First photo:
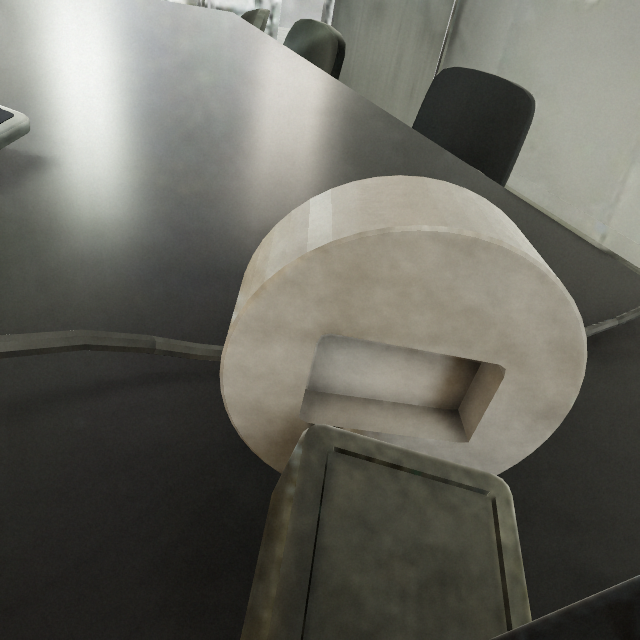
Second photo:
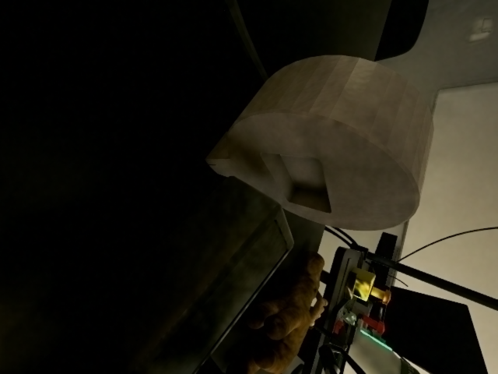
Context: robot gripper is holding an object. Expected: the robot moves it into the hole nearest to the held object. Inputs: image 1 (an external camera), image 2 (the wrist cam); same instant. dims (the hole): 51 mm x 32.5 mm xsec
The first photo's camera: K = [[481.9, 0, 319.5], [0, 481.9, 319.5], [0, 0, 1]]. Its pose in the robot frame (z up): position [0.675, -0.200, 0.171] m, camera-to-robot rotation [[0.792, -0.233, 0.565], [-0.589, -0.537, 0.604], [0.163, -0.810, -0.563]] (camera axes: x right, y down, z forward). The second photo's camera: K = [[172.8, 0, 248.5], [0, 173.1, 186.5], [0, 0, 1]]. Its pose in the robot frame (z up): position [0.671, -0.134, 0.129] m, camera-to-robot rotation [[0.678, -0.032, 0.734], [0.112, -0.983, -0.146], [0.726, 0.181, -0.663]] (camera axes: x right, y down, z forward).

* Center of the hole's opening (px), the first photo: (399, 393)
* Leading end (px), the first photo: (387, 475)
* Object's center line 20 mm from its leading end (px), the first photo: (385, 560)
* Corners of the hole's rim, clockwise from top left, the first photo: (319, 331), (512, 362), (466, 445), (297, 421)
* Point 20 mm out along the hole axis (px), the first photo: (410, 451)
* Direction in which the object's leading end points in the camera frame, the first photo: [0.13, -0.68, 0.72]
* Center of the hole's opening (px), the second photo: (299, 185)
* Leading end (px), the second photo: (267, 211)
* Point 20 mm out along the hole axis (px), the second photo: (283, 216)
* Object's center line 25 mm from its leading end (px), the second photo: (236, 248)
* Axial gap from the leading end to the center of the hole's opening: 21.6 mm
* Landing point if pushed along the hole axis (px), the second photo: (285, 179)
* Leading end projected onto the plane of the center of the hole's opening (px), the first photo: (379, 411)
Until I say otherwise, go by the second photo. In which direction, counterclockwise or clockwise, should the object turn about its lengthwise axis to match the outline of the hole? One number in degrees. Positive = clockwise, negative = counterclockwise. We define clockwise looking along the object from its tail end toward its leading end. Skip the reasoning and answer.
-6.0
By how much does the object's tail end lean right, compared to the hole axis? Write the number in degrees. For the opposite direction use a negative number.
-11.1
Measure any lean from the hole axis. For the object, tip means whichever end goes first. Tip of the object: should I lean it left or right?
Left.
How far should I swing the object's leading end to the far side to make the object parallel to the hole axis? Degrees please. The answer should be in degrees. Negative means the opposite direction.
0.8
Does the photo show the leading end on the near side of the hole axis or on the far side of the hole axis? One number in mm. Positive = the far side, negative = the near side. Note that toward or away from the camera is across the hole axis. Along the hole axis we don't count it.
0.8
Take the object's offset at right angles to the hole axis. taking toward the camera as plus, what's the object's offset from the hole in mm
-0.8 mm
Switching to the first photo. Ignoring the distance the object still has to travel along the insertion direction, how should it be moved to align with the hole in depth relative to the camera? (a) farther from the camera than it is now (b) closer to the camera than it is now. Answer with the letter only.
b
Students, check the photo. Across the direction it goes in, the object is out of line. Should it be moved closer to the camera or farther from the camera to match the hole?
Closer
